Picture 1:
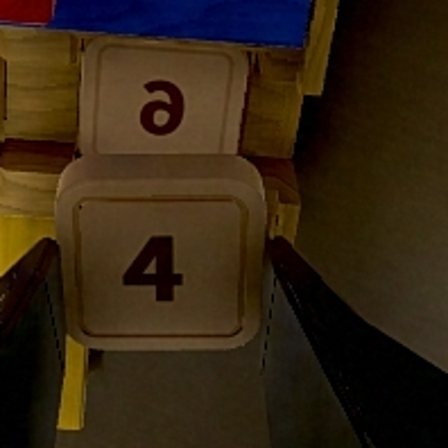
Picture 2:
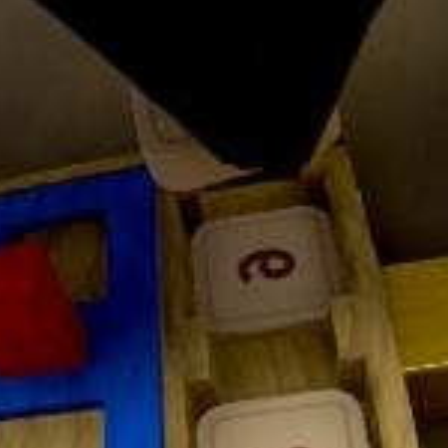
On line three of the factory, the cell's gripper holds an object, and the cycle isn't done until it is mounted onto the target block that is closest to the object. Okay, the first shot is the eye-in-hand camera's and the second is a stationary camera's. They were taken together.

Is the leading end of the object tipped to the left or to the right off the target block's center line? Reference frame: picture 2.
Right
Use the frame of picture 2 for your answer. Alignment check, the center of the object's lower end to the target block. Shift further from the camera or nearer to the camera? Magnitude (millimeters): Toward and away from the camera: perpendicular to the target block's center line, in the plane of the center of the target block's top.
0.0 mm
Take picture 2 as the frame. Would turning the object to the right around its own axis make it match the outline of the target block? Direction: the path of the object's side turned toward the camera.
No
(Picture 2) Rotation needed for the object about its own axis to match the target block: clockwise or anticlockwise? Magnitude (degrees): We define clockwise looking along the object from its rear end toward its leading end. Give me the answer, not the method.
Clockwise, 5°
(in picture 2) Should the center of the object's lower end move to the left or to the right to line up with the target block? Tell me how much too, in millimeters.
Right, 0.1 mm
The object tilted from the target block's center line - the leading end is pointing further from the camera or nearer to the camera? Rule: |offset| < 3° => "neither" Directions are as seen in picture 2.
neither
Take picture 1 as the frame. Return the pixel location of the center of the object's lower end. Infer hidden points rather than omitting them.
(160, 239)
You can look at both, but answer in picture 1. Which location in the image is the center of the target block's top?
(161, 107)
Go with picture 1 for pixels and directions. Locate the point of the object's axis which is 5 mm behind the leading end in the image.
(160, 259)
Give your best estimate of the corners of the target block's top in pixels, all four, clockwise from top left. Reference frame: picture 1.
(82, 26), (254, 39), (233, 181), (75, 170)
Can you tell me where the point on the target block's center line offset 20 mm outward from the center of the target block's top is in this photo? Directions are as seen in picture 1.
(161, 171)
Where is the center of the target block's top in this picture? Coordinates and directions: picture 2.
(265, 265)
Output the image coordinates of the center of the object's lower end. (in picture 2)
(234, 112)
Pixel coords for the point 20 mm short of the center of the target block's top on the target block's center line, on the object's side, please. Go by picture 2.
(251, 191)
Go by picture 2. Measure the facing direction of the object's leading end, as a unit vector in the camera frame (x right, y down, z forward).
[0.32, 0.54, 0.78]
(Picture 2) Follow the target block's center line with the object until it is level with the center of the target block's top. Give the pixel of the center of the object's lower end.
(265, 266)
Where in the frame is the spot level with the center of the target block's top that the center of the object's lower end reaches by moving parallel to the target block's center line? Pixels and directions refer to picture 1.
(161, 107)
